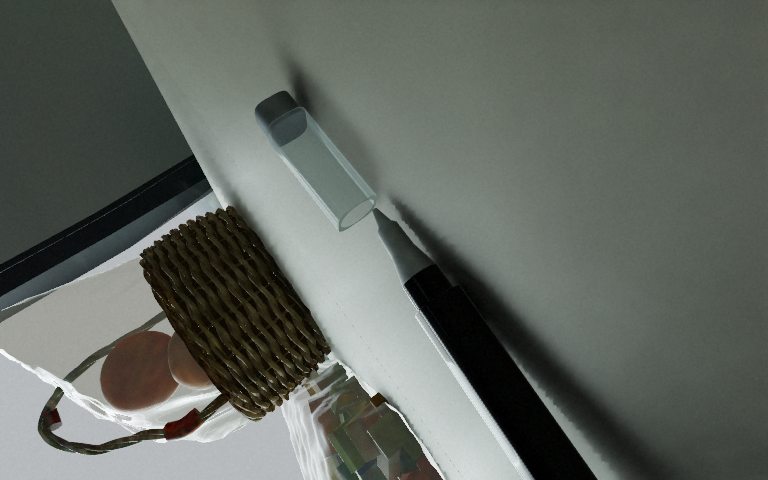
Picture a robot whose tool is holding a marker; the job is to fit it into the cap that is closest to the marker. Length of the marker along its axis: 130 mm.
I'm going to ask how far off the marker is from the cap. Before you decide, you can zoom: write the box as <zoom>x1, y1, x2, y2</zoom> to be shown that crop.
<zoom>260, 120, 480, 340</zoom>
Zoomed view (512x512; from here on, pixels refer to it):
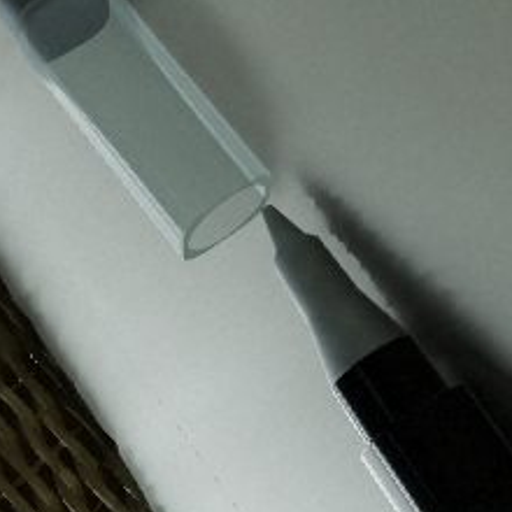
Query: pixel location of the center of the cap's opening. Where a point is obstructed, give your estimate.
(227, 217)
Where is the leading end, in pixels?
(264, 205)
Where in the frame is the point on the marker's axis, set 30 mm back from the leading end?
(455, 485)
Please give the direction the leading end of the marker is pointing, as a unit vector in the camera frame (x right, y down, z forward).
[-0.54, -0.80, 0.27]
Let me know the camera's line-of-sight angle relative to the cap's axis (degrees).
72°
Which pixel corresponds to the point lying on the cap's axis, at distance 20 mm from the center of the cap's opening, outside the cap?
(362, 385)
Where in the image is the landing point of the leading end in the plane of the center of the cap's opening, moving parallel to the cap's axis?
(251, 190)
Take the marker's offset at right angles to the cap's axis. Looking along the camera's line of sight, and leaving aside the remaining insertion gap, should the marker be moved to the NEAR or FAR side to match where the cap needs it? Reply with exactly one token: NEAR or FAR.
FAR
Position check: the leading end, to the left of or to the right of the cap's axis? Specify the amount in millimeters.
Right, 3.4 mm
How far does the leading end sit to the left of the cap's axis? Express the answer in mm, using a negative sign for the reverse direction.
-3.4
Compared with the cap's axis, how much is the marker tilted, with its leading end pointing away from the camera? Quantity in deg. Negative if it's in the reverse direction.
2
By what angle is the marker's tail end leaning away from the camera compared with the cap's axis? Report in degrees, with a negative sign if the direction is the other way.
-2
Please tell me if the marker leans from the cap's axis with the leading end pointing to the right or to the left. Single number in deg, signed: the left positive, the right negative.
-5
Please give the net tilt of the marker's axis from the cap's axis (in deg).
5°
